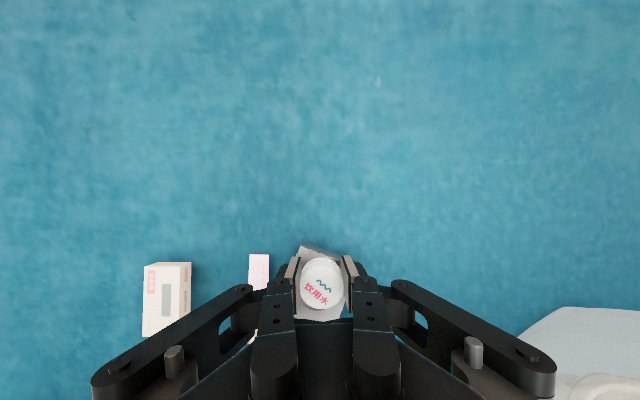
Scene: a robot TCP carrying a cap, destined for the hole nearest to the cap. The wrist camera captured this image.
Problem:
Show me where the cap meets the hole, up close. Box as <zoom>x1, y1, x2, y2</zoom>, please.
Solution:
<zoom>260, 210, 400, 350</zoom>
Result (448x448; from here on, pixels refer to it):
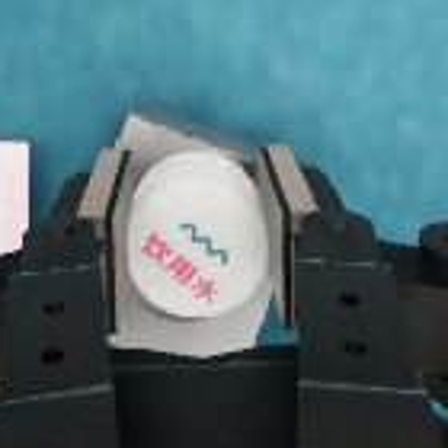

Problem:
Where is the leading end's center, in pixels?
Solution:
[196, 215]

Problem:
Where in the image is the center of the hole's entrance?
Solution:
[180, 253]

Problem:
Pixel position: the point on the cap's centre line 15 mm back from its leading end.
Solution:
[197, 248]

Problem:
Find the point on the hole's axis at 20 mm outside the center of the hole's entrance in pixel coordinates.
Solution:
[177, 289]

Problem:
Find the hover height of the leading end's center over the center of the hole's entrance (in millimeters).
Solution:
4 mm

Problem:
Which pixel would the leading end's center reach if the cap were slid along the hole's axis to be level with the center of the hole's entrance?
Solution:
[196, 210]

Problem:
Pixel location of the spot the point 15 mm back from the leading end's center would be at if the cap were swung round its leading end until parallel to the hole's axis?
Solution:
[195, 238]

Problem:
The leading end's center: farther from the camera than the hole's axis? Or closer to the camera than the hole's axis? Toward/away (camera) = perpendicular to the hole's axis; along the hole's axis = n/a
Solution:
Closer

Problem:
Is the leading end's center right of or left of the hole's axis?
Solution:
Right

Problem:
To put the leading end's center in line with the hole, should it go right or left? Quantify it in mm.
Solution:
Left, 3 mm

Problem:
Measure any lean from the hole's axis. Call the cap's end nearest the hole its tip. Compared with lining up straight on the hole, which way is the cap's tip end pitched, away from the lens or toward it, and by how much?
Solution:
Toward the lens, 7°

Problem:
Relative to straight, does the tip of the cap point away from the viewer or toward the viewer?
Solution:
toward

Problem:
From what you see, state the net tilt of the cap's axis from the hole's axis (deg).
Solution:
8°
